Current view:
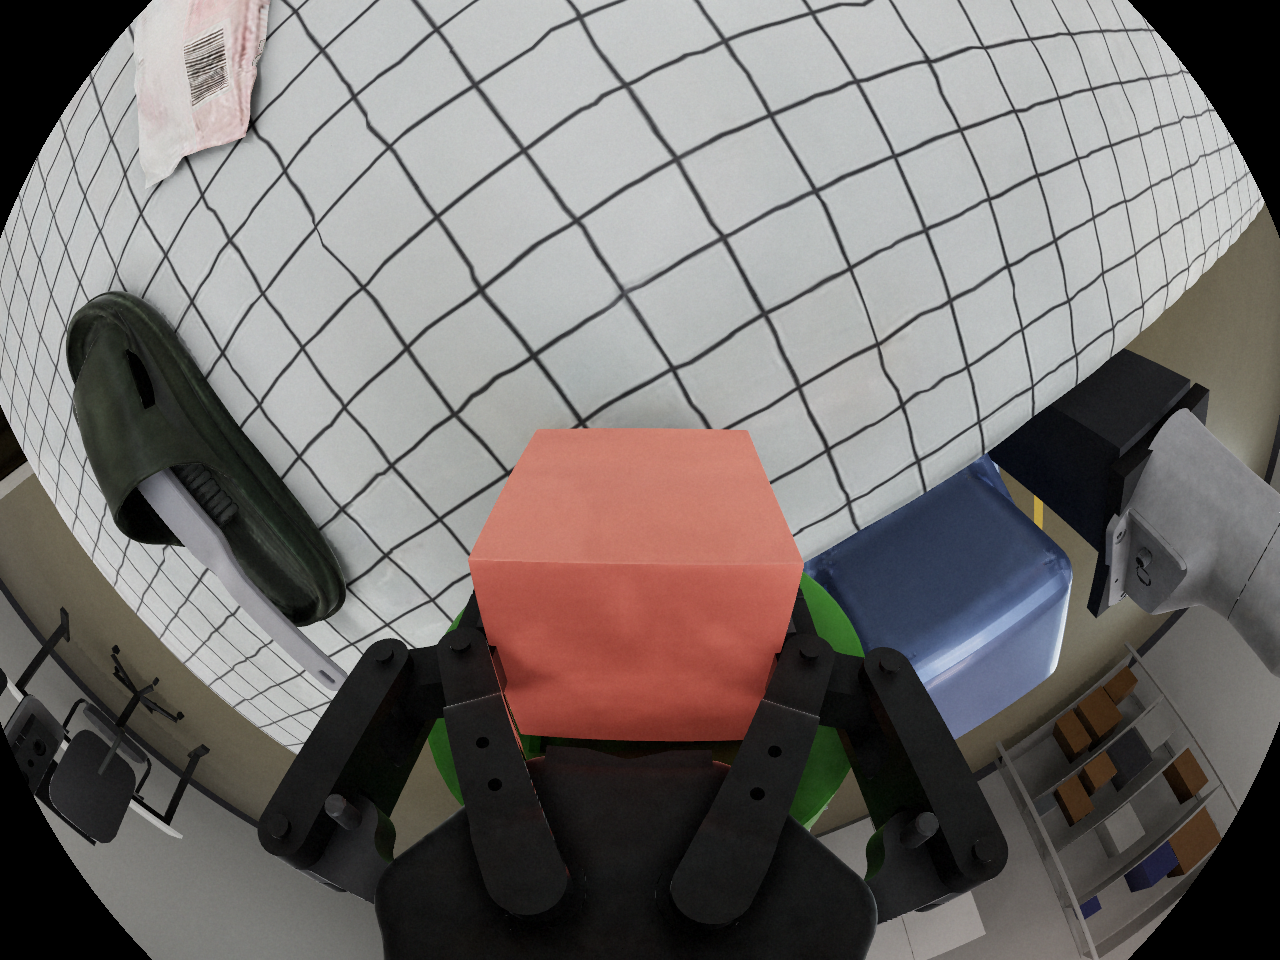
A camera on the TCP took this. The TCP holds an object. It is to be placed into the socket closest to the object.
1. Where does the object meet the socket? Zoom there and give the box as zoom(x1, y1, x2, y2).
zoom(420, 400, 890, 870)
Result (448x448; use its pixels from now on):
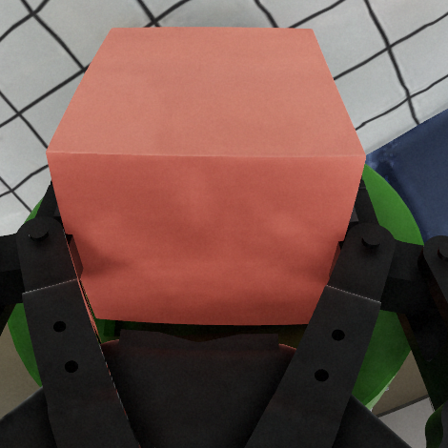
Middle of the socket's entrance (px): [212, 245]
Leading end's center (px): [208, 243]
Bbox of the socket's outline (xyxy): [103, 170, 334, 336]
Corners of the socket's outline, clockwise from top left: [123, 183], [292, 170], [334, 319], [103, 336]
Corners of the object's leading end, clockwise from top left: [130, 177], [292, 179], [315, 324], [95, 319]
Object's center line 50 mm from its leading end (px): [206, 131]
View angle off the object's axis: 40.1°
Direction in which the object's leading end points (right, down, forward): [0.01, 0.88, 0.48]
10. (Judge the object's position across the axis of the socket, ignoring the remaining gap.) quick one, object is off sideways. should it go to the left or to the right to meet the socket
to the right
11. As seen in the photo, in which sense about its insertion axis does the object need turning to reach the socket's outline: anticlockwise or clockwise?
anticlockwise
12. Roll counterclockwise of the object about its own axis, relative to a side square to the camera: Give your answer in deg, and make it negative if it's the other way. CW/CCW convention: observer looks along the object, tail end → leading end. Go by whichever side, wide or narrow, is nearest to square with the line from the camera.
-2.5
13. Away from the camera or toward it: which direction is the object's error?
Toward the camera.
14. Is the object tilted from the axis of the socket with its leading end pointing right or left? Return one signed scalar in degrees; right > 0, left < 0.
-3.3
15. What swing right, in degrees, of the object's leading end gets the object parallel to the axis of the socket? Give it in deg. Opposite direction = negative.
3.3
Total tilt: 3.3°
